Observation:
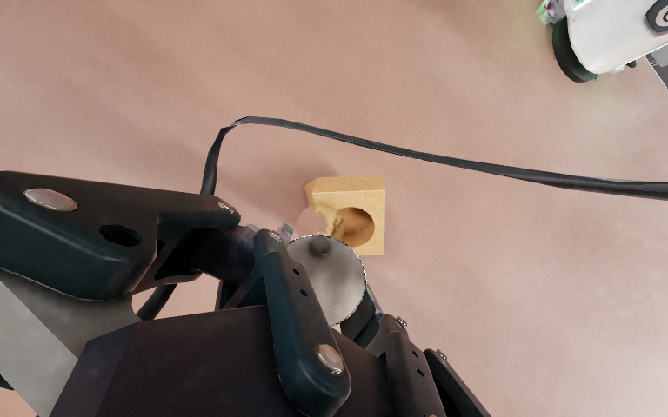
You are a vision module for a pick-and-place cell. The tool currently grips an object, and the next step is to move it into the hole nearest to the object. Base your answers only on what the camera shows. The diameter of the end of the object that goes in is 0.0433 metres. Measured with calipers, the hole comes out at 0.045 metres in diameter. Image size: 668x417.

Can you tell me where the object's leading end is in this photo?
(320, 227)

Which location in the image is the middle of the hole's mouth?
(350, 227)

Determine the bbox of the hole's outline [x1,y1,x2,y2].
[327, 206, 374, 247]

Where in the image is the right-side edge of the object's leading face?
(344, 229)

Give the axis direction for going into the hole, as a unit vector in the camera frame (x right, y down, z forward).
[0.06, -0.46, 0.89]

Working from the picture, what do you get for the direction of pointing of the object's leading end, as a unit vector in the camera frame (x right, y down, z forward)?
[-0.04, -0.16, 0.99]

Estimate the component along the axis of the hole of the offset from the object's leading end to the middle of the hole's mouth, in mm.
8.9

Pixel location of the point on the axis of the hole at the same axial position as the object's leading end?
(350, 233)

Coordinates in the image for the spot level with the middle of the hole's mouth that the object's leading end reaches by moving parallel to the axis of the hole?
(321, 222)

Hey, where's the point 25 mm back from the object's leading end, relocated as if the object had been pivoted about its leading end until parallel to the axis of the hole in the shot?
(317, 243)

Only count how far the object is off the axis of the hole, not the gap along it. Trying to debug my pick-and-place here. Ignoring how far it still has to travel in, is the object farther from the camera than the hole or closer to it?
Closer

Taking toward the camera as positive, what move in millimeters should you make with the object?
-2.8 mm

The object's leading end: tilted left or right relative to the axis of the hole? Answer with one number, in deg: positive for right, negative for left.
-4

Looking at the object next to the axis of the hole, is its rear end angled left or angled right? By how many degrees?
4 degrees right

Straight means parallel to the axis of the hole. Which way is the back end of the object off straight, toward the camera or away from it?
Toward the camera, by 19°.

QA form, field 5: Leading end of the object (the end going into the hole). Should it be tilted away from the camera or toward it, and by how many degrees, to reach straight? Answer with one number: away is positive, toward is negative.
-19°
